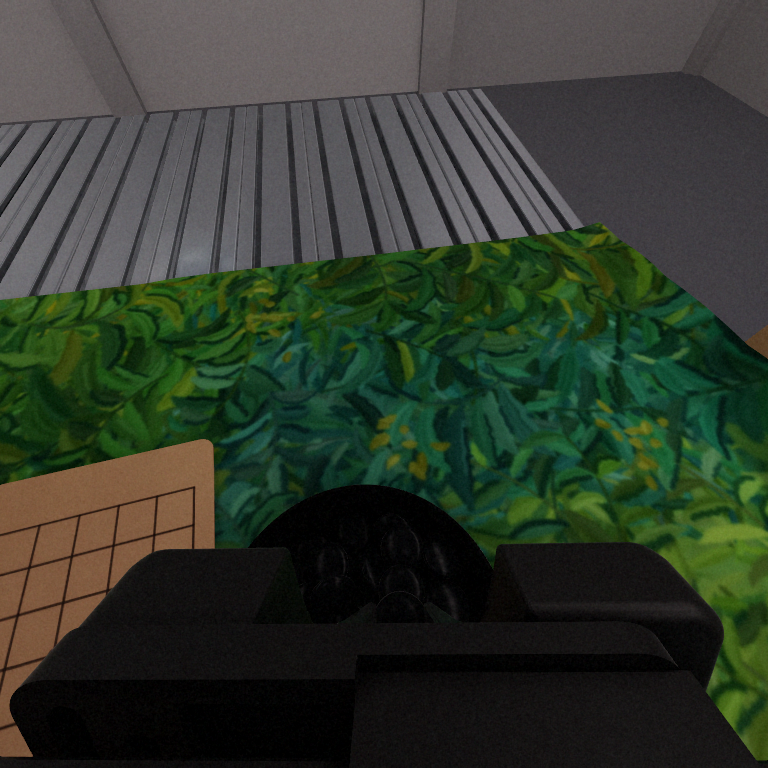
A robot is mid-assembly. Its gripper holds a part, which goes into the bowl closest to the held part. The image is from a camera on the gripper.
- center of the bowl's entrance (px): (360, 638)
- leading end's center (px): (400, 623)
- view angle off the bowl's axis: 5°
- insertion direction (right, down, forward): [0.00, 0.53, 0.85]
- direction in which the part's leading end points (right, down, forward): [0.05, 0.64, 0.76]
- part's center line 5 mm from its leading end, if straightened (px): (401, 624)
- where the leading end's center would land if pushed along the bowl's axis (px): (399, 622)

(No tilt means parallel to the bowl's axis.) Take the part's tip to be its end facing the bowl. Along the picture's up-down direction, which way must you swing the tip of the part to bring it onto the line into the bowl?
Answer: Upward

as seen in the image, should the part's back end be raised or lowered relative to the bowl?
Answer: it should be lowered.

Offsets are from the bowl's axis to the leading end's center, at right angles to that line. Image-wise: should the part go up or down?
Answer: Down

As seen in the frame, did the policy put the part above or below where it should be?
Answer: Above
